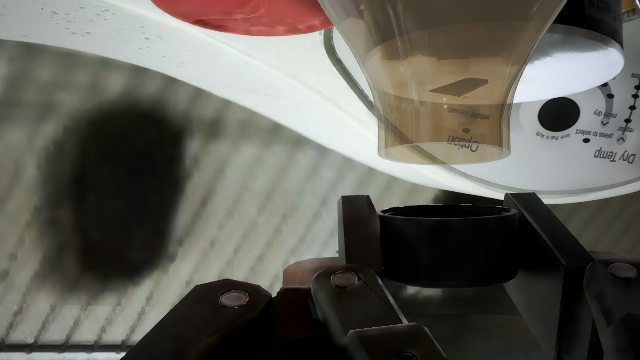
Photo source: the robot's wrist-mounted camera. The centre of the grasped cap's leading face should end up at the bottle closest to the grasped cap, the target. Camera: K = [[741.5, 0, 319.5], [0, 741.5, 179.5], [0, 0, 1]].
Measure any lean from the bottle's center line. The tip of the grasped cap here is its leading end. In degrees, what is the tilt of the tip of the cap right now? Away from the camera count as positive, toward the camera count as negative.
-12.1°

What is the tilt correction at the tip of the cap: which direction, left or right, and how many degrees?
Right, 1.7°

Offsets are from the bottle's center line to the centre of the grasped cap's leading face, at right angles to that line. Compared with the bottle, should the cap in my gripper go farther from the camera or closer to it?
It should go closer to the camera.

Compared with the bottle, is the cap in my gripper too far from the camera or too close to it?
It's too far from the camera.

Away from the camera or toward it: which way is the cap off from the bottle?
away
